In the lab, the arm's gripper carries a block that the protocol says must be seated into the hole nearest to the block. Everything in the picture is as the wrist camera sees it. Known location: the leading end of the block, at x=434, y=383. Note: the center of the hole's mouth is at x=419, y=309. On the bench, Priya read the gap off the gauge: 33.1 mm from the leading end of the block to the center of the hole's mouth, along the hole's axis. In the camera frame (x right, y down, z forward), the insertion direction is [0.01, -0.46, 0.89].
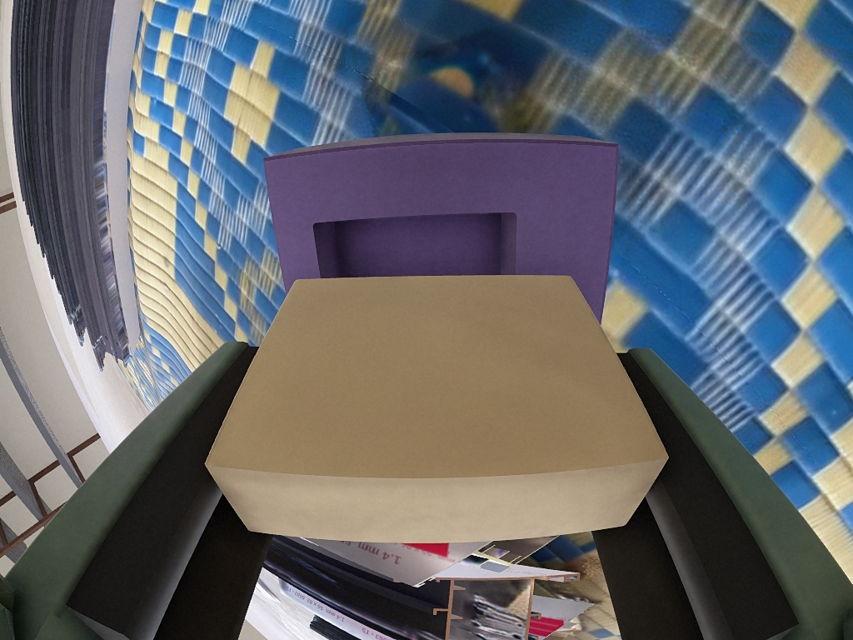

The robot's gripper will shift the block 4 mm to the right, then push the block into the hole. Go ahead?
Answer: No. That move goes the wrong way. Tilt the block's rear end 6 deg nearer to the camera, pivoting on its leading end. Shift the block 4 mm to the left. Then push it straight in.

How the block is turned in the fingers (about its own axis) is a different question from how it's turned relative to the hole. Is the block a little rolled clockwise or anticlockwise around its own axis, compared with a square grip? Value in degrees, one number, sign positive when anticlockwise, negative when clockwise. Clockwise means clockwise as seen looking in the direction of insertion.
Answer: +1
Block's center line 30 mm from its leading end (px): x=436, y=518
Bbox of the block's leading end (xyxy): [293, 275, 572, 455]
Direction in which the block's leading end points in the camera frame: [0.00, -0.56, 0.83]
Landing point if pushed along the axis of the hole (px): x=433, y=310
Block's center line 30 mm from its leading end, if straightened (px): x=436, y=506
